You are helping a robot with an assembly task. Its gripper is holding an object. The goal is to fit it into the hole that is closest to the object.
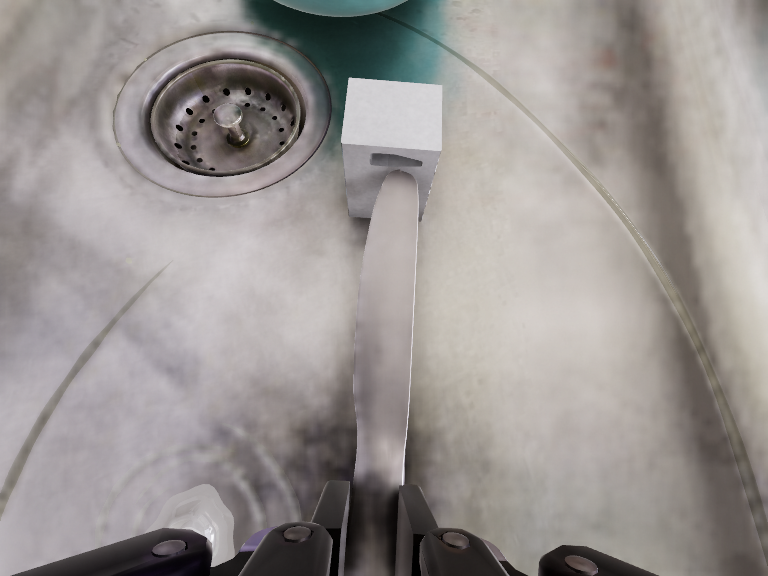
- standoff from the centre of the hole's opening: 0.5 mm
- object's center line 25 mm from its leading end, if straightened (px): [397, 228]
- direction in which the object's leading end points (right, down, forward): [0.07, -0.94, 0.32]
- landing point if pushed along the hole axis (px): [400, 168]
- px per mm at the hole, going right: 2.7
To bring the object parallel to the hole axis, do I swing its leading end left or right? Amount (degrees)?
left, 1°
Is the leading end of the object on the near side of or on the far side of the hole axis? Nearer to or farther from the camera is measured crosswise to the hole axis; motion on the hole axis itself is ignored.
far side
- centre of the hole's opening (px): [395, 161]
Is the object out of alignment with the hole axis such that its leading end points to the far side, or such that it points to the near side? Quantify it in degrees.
0°
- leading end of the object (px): [400, 170]
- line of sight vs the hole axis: 51°
